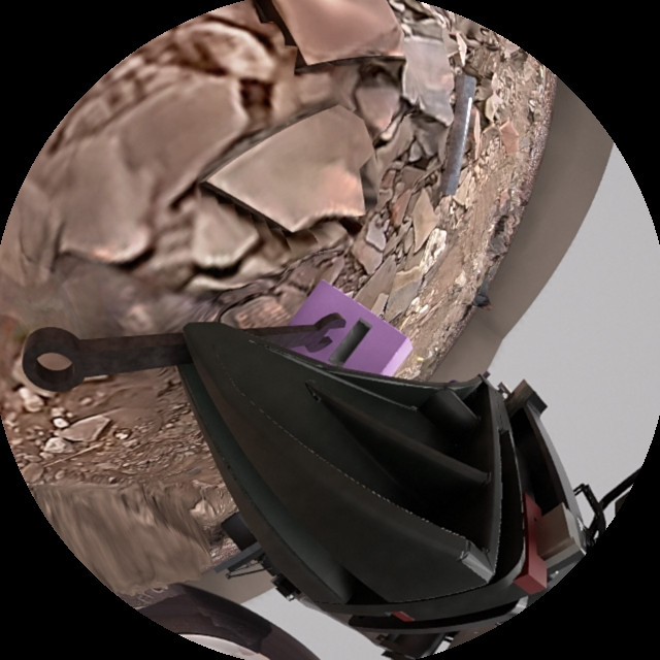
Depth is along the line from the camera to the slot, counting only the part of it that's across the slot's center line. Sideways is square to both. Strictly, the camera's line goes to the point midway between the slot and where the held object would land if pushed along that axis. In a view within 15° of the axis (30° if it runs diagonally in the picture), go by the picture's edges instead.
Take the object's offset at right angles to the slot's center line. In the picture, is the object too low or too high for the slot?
It's too high in the picture.
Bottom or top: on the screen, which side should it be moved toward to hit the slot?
bottom
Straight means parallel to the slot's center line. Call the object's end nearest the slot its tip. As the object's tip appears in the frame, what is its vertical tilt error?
Tip tilted up
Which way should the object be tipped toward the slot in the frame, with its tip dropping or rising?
dropping
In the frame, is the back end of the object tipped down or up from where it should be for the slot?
down
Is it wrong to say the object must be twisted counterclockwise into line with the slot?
No
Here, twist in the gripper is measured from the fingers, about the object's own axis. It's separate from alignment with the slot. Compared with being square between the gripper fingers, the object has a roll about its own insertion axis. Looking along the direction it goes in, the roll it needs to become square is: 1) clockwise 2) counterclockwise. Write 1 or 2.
2
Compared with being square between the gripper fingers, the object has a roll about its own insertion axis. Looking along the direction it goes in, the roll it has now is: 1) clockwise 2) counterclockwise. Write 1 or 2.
1
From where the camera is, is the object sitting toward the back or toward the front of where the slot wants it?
back
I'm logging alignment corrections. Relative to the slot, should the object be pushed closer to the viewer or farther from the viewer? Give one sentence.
It should be pushed closer to the viewer.
